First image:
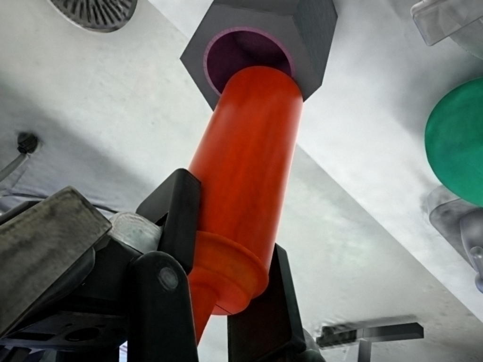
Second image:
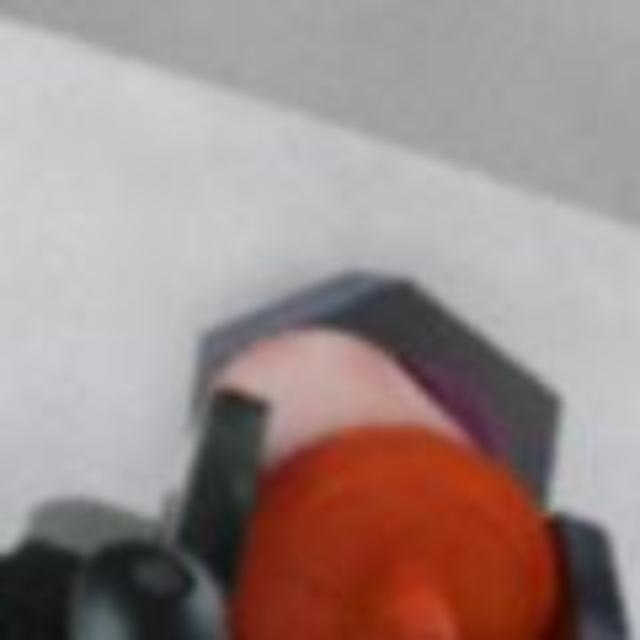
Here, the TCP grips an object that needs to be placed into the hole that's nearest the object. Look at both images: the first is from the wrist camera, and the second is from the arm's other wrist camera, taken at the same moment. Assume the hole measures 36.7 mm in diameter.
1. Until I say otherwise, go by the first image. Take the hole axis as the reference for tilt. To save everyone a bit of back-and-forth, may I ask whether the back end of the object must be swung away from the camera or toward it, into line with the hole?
Away
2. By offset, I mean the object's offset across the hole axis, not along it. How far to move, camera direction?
7.6 mm toward the camera.
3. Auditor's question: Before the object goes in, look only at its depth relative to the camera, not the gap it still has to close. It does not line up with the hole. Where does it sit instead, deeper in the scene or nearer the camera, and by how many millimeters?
Deeper in the scene, 7.6 mm
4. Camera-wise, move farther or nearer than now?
Nearer
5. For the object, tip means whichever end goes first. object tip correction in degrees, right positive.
2
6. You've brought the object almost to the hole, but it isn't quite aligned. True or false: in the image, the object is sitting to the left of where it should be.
False
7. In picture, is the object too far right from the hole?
Yes
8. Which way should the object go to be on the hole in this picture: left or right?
left
